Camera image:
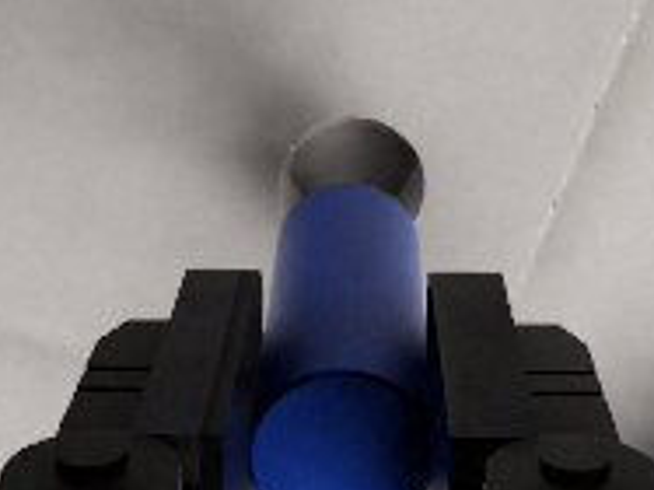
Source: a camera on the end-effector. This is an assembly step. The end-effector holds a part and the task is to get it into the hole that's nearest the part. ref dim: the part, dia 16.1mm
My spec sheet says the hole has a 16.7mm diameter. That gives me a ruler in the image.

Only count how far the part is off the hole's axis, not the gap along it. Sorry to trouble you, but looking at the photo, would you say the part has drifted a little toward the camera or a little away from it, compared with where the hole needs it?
away

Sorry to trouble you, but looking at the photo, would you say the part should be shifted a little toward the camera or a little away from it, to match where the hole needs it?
toward

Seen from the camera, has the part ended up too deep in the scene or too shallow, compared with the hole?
Too deep

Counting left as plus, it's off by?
0.9 mm

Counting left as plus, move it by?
-0.9 mm

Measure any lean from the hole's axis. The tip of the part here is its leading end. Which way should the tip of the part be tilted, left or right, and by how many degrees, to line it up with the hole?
Left, 2 degrees

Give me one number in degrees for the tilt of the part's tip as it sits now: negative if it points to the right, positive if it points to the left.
-2°

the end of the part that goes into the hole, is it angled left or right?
right
